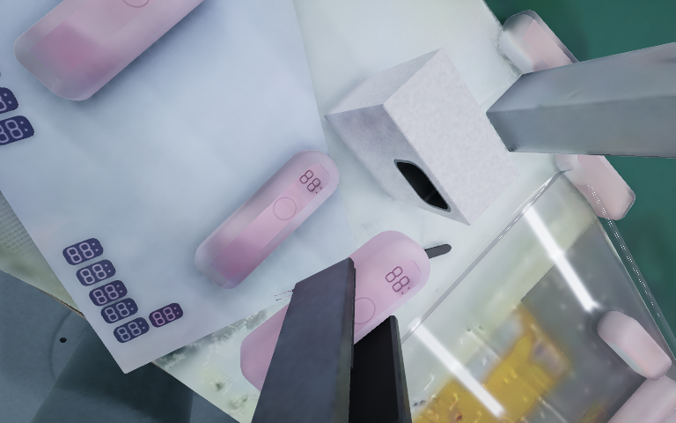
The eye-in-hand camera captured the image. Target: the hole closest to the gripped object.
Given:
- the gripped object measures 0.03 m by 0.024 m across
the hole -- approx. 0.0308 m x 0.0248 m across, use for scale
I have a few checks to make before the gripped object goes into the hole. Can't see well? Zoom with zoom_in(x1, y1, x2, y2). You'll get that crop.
zoom_in(200, 83, 540, 423)
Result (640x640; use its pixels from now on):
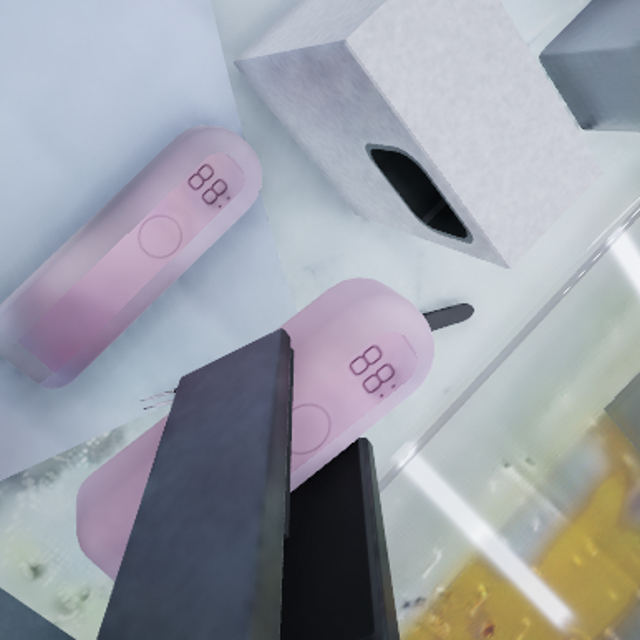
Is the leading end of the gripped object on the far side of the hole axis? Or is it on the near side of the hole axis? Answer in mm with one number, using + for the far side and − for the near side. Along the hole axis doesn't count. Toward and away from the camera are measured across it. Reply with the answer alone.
-2.2
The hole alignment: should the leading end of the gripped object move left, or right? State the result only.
Left
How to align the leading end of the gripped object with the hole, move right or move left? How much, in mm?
Left, 19.5 mm
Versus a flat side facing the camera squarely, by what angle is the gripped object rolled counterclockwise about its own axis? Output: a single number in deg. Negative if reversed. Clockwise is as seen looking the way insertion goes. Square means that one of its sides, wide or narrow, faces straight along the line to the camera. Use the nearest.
-34
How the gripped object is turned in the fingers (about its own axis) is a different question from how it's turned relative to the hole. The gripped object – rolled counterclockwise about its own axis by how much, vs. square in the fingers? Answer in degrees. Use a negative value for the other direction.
0
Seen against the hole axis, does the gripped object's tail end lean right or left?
Left
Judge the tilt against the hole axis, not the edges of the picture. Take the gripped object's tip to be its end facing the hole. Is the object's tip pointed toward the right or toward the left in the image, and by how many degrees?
Toward the right, 7°
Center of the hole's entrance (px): (417, 193)
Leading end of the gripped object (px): (411, 307)
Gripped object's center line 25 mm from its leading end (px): (333, 368)
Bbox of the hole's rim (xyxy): [370, 148, 467, 237]
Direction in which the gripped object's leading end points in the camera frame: [0.79, -0.61, 0.07]
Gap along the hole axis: 23.7 mm
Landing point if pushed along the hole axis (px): (475, 242)
